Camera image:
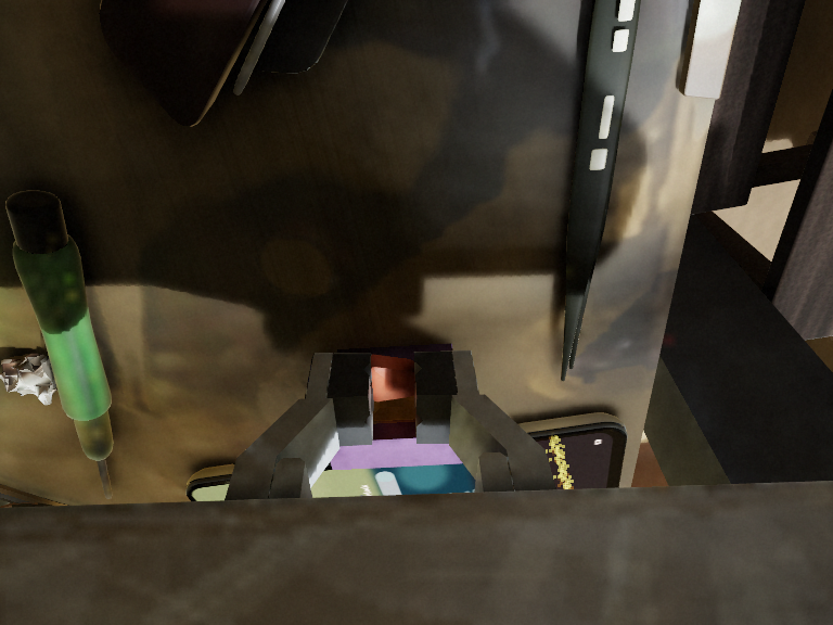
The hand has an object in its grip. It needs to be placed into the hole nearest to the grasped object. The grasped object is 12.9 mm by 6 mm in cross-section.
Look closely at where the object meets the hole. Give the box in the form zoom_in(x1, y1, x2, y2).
zoom_in(310, 310, 460, 460)
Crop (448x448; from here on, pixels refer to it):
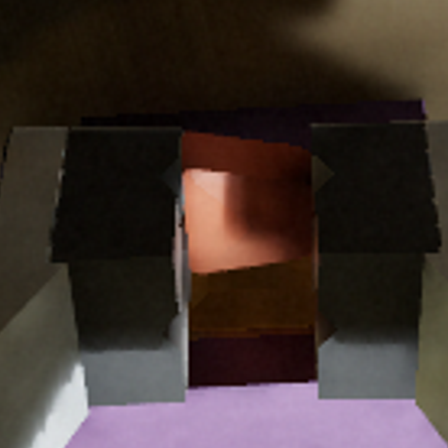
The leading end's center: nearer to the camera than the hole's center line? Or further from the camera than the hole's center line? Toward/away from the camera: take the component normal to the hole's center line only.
further
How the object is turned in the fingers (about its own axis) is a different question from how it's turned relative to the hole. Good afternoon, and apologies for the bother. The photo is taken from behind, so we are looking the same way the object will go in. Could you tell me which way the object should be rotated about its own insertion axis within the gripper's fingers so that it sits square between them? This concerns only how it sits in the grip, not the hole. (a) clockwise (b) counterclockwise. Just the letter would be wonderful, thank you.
a
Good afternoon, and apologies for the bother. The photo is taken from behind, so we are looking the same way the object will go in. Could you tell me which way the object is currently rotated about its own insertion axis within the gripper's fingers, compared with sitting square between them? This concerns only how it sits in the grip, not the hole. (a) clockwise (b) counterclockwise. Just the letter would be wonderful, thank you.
b
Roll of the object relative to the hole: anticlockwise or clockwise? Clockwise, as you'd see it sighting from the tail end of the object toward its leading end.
anticlockwise
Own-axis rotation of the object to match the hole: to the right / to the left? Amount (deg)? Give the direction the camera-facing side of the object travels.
left, 7°
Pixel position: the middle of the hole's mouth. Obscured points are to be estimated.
[274, 277]
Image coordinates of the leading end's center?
[251, 247]
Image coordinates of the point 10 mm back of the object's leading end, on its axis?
[241, 173]
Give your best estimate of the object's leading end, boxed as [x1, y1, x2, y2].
[183, 216, 320, 279]
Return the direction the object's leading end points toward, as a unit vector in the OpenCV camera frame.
[0.06, 0.75, 0.65]
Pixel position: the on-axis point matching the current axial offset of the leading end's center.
[272, 261]
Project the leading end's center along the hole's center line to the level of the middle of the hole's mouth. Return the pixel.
[253, 263]
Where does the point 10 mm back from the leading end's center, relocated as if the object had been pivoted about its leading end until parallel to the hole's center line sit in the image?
[242, 173]
